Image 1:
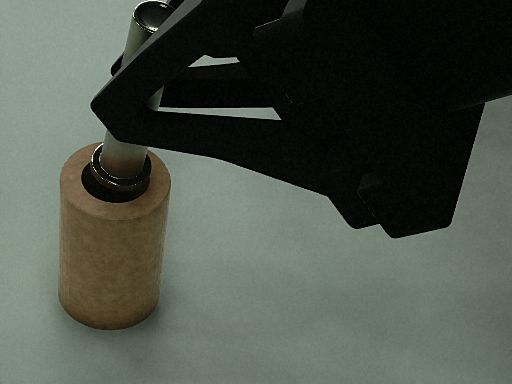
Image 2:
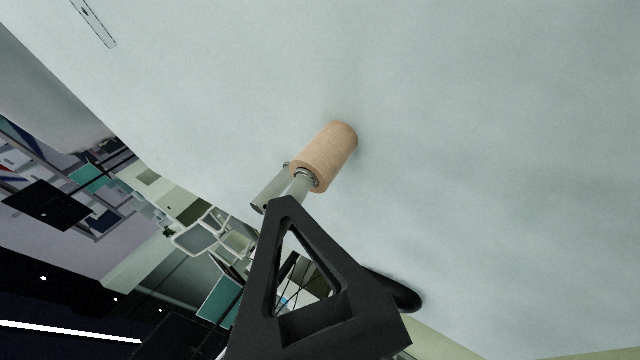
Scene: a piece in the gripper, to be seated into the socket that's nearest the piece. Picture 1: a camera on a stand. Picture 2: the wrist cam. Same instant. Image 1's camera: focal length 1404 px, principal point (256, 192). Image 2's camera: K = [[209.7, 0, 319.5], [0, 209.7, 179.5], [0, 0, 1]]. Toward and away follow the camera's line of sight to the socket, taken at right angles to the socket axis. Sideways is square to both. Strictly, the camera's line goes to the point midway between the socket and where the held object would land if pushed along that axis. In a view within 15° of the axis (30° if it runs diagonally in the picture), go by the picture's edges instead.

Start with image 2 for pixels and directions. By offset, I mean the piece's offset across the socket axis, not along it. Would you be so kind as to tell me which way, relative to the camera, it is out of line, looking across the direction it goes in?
Toward the camera
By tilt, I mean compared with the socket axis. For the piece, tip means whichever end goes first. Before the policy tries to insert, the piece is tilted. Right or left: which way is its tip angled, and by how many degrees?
Left, 8 degrees
